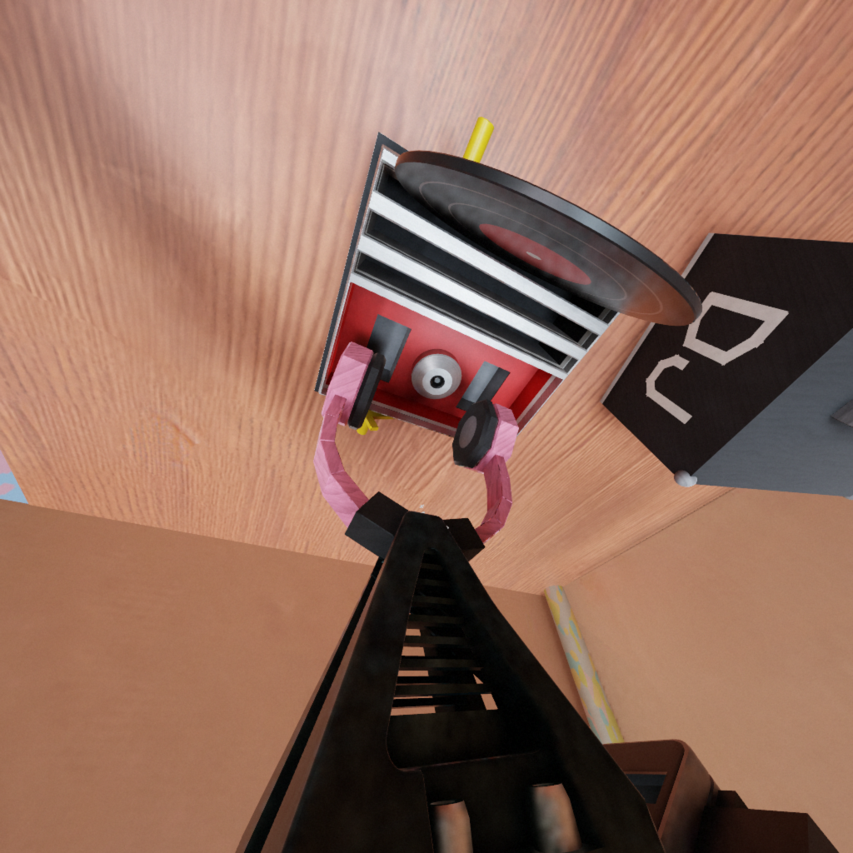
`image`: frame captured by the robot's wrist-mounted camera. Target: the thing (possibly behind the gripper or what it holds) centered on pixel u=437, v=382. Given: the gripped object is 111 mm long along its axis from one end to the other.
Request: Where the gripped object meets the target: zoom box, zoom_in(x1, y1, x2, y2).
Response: zoom_in(310, 290, 550, 530)
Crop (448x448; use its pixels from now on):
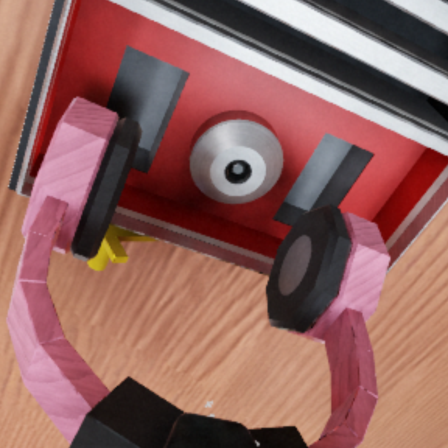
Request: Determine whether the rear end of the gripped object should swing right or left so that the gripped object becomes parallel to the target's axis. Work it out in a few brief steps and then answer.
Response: Leading end at (211, 197)
50 mm back along its center line: (207, 288)
If it were straight, that would be at (220, 288)
The difference has a component of 12.6 px left
At about 3.47 px/mm, that's 12.6 / 3.47 = 3.6 mm
Its rear end leans asin(3.6 / 50) = 4° that way, so its leading end points right
Answer: Right
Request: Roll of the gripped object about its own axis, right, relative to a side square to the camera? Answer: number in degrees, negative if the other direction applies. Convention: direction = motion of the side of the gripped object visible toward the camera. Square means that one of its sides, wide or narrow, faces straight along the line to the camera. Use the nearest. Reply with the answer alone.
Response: 22
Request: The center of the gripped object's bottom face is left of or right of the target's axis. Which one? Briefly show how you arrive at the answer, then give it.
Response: Leading end at (211, 197), target at (238, 172)
Gap along the axis ≈ 19.0 mm
Pushed straight on, it lands at (209, 172)
Its miss has a component of 28.2 px left
Scale that way ≈ 2.54 px/mm
Offset = 28.2 / 2.54 = 11.1 mm
Answer: Left
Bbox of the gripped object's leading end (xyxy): [58, 111, 353, 267]
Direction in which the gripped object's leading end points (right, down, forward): [0.02, -0.61, 0.79]
